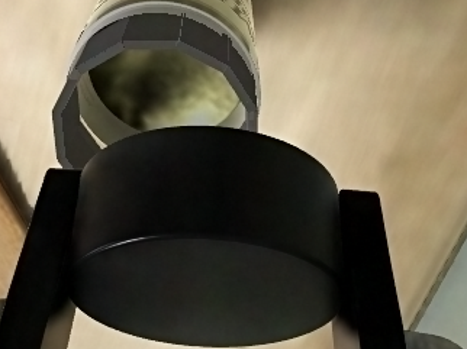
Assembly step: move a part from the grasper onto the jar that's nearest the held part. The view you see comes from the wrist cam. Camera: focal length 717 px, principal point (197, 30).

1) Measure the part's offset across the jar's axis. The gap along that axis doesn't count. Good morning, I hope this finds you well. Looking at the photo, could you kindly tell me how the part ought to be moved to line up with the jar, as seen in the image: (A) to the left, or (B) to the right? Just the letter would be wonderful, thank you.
A
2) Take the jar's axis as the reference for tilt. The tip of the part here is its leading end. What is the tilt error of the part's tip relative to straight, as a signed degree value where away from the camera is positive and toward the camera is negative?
-27°
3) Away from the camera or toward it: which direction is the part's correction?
Toward the camera.
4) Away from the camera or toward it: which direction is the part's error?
Away from the camera.
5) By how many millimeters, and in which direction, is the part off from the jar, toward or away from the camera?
3.8 mm away from the camera
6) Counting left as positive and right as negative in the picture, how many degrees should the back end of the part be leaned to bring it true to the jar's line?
2°
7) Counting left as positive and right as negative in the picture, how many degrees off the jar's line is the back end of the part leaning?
-2°
